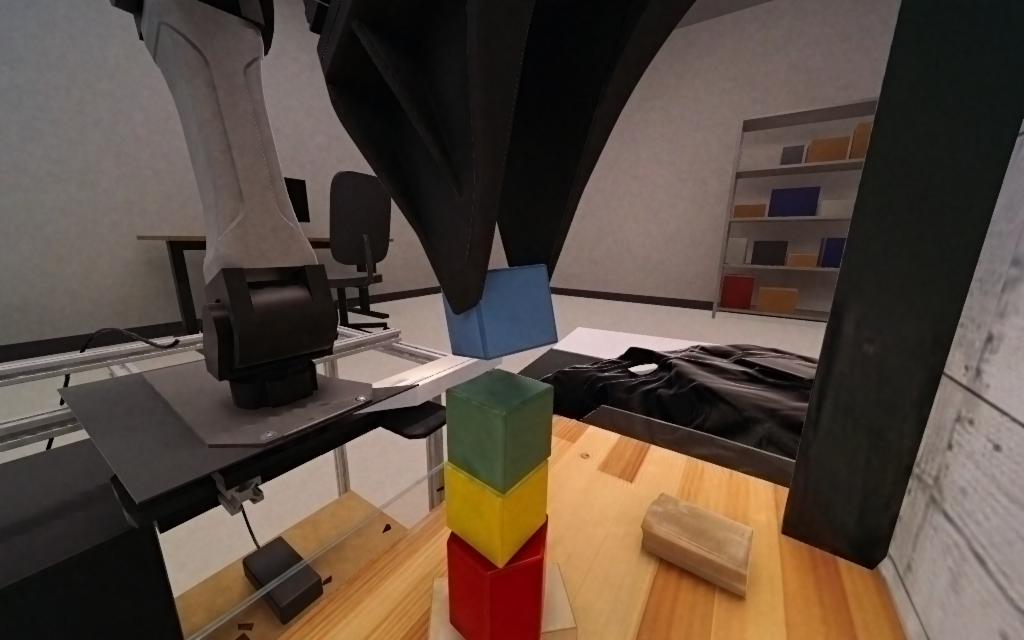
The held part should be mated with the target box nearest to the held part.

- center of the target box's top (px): (500, 386)
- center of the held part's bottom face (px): (503, 349)
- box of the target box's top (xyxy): [444, 367, 555, 413]
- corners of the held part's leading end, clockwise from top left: (451, 356), (515, 341), (560, 342), (486, 361)
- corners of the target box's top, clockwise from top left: (444, 388), (498, 367), (555, 385), (504, 413)
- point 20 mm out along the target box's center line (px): (501, 334)
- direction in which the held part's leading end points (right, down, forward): [0.16, 0.99, 0.05]
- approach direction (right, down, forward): [-0.01, 0.97, 0.22]
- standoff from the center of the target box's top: 14 mm
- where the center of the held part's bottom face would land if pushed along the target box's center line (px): (503, 385)
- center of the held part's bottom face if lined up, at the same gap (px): (501, 351)
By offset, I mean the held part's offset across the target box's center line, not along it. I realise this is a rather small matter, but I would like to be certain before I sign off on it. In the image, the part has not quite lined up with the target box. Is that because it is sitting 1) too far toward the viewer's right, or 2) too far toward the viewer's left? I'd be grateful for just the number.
1
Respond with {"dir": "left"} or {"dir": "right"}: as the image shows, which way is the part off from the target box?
{"dir": "right"}
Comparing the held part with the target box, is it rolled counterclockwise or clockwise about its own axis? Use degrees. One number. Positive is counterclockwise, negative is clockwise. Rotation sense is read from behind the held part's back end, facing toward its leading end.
-19
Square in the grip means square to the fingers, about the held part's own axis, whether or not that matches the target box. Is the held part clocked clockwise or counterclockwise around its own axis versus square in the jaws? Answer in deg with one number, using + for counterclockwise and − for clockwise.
-15
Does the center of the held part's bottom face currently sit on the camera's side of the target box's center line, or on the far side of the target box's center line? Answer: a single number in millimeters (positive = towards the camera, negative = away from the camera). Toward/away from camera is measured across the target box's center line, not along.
-1
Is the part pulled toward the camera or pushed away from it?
pushed
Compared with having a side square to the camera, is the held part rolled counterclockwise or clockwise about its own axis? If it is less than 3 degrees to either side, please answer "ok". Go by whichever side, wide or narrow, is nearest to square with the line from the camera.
counterclockwise
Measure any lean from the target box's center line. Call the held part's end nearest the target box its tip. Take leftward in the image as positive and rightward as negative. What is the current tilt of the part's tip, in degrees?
-10°
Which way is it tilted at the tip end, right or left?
right
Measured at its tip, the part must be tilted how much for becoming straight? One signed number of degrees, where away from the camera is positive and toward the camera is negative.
+10°
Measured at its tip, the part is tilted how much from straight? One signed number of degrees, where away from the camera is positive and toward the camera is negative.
-10°
